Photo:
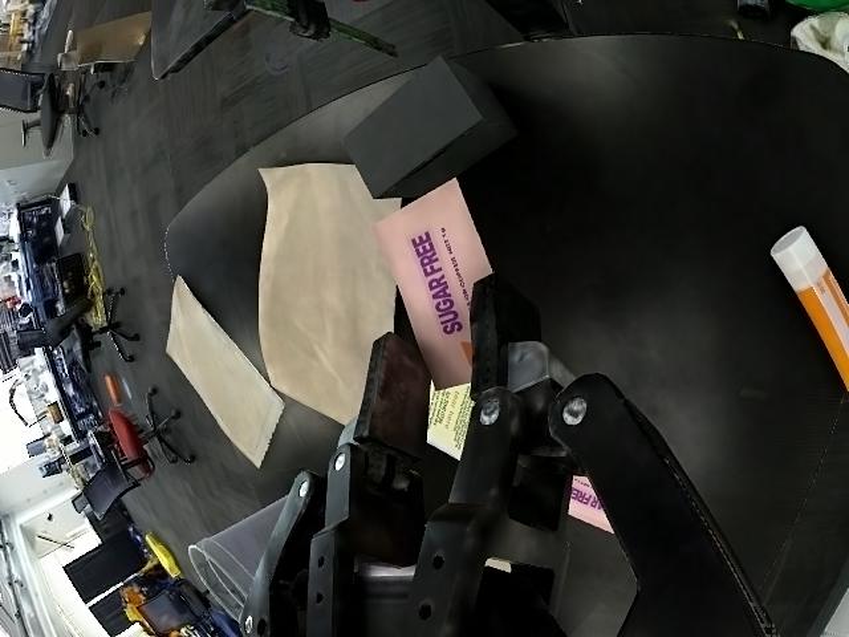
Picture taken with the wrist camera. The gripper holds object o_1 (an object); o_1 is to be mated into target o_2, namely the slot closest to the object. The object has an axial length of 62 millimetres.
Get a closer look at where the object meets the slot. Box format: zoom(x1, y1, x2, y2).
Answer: zoom(250, 10, 660, 420)
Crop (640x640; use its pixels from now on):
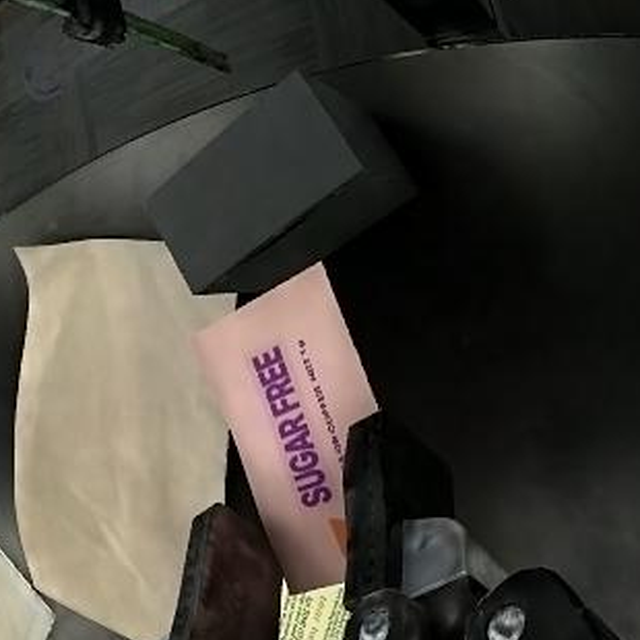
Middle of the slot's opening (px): (280, 237)
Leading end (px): (252, 299)
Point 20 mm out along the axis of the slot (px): (319, 305)
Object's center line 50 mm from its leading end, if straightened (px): (368, 515)
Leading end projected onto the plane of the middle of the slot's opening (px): (214, 232)

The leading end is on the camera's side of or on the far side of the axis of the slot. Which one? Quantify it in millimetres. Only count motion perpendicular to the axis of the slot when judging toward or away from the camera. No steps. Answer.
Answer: Camera's side, 25.4 mm

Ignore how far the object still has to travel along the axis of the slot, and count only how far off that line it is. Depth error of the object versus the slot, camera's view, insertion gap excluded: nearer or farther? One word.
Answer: nearer

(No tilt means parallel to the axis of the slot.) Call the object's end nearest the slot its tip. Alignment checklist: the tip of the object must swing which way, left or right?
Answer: left

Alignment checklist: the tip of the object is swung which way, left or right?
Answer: right
